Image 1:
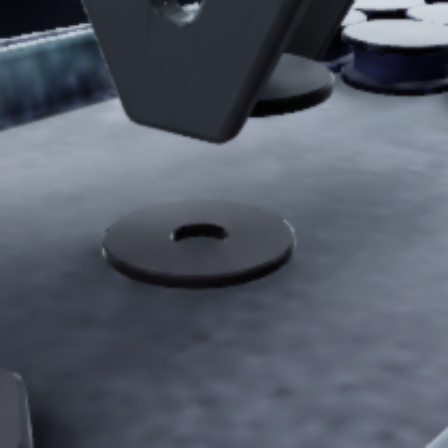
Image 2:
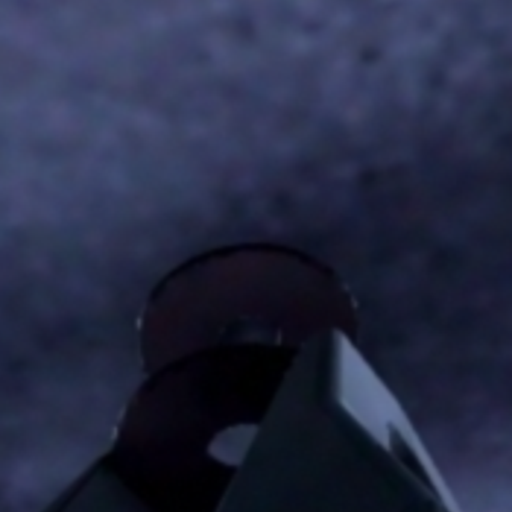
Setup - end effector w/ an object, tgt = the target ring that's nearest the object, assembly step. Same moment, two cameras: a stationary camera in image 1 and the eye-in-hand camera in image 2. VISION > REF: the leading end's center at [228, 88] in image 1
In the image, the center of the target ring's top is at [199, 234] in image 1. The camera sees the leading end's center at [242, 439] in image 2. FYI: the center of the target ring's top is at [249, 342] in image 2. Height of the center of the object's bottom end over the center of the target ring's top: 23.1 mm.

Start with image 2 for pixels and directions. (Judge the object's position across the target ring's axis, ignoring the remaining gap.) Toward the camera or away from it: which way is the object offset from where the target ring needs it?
Toward
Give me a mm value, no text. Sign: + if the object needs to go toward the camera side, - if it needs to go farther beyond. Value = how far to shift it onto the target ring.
-5.1
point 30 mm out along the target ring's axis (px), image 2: [270, 511]
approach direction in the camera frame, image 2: [-0.14, -0.61, 0.78]
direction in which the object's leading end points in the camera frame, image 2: [-0.13, -0.61, 0.78]
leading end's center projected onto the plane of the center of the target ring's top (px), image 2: [229, 314]
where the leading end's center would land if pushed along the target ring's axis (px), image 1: [231, 240]
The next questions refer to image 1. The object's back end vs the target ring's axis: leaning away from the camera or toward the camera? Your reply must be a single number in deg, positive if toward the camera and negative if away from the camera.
0
